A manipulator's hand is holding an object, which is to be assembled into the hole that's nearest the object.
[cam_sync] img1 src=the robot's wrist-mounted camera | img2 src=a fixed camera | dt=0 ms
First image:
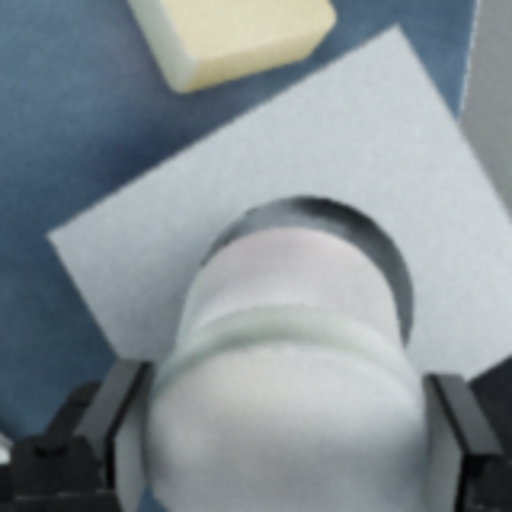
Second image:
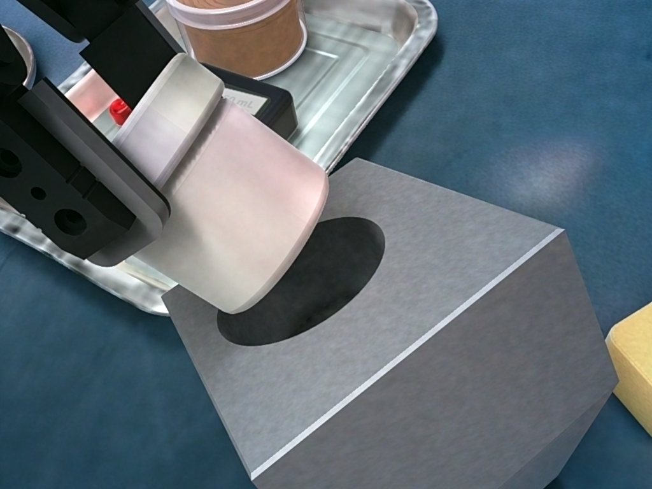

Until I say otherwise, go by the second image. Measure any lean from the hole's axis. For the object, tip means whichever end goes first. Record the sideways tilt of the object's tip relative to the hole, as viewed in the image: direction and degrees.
Right, 22°
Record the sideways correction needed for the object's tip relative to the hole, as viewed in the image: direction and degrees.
Left, 22°
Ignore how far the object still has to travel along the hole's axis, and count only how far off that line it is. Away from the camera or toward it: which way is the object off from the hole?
away
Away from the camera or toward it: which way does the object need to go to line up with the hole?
toward
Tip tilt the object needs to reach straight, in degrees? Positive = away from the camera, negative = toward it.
+9°
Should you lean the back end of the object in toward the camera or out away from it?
toward
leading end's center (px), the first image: (290, 316)
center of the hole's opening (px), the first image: (303, 307)
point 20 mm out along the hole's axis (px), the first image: (302, 320)
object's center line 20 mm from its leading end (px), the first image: (288, 369)
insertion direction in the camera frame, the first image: [0.07, -0.04, 1.00]
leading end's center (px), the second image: (279, 243)
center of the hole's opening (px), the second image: (298, 275)
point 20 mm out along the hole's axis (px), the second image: (262, 219)
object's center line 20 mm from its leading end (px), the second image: (219, 202)
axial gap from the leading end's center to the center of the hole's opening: 10.2 mm
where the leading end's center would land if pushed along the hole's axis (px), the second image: (296, 270)
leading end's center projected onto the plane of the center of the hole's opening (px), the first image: (291, 310)
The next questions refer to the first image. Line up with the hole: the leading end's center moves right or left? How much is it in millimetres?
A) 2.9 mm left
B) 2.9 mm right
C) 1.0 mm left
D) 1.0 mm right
B
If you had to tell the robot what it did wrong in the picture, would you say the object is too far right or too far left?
I'd say it's too far left.
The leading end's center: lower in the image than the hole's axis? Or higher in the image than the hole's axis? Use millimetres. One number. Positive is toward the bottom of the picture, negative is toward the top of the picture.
0.8
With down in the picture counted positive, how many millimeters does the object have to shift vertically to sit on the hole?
-0.8 mm
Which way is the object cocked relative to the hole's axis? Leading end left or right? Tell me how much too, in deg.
left, 1°
